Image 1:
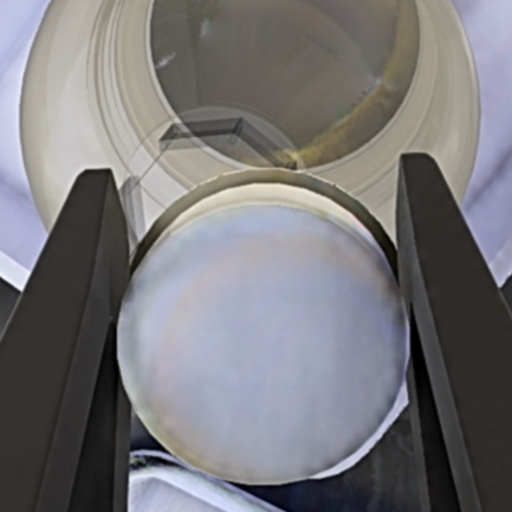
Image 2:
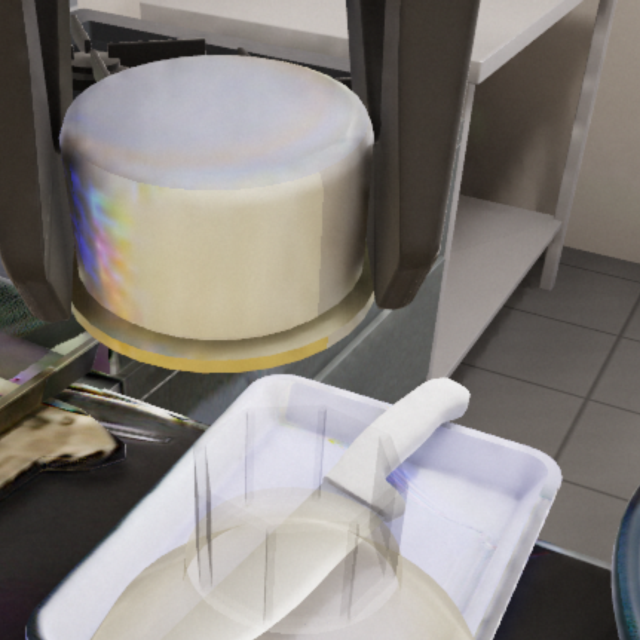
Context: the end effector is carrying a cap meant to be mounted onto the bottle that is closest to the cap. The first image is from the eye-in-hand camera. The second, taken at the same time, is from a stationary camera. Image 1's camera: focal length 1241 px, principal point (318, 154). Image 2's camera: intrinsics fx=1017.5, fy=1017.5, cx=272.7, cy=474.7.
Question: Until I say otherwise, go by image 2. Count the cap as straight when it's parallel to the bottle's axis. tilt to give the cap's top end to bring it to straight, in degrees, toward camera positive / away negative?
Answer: -6°

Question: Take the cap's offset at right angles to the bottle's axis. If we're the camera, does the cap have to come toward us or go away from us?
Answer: toward us

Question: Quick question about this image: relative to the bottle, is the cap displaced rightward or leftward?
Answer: It's displaced leftward.

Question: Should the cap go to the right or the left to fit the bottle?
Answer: It should go to the right.
